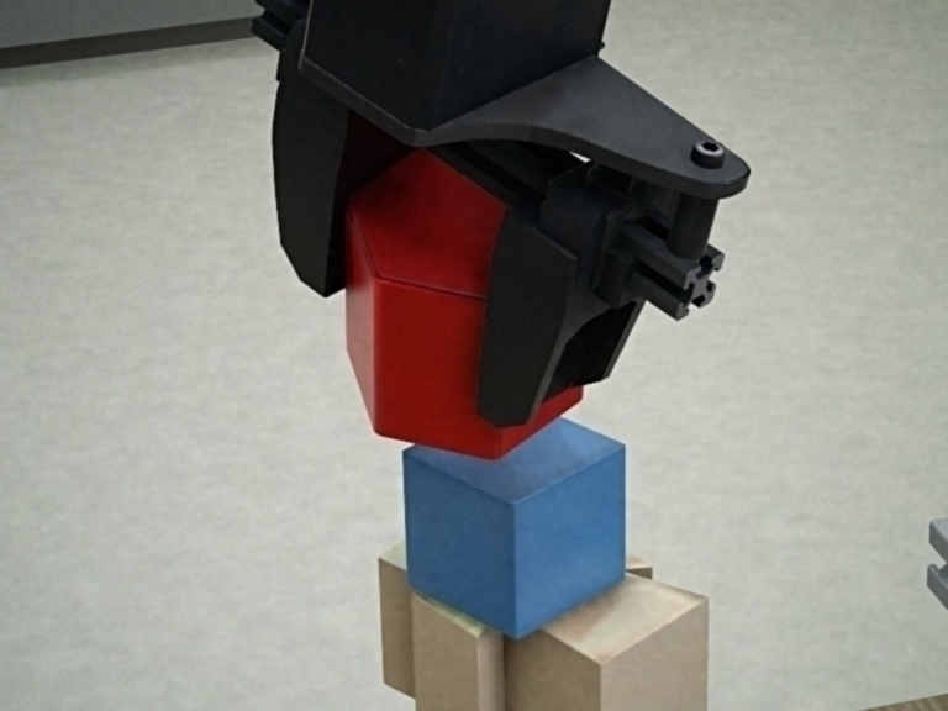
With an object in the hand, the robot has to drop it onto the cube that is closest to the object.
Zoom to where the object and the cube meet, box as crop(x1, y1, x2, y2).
crop(210, 30, 770, 590)
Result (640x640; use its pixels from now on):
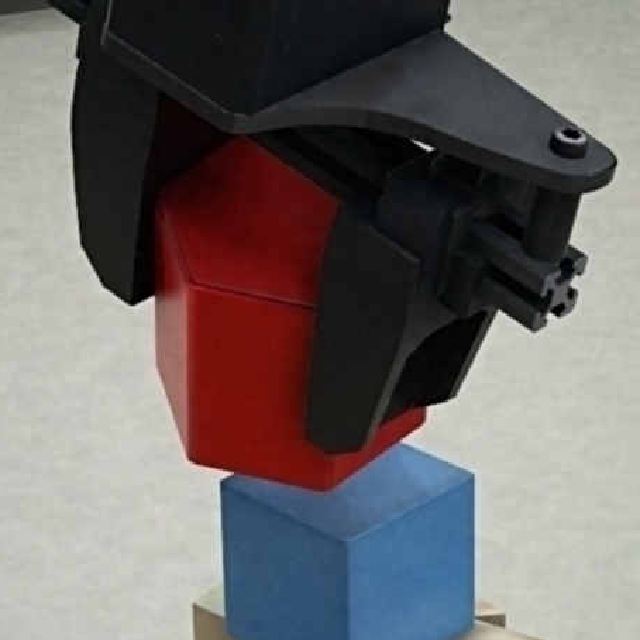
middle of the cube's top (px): (347, 476)
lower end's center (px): (290, 393)
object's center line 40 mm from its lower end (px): (294, 213)
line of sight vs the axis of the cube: 62 deg
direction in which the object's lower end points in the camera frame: [-0.02, 0.69, 0.72]
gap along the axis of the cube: 16.7 mm
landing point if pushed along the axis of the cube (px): (293, 484)
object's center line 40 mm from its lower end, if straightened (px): (283, 165)
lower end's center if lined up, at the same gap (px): (345, 385)

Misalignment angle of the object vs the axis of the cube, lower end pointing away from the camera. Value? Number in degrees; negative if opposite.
19

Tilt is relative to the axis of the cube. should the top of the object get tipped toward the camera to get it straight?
no

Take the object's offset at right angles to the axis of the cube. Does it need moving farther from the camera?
Yes.
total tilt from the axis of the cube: 20 deg
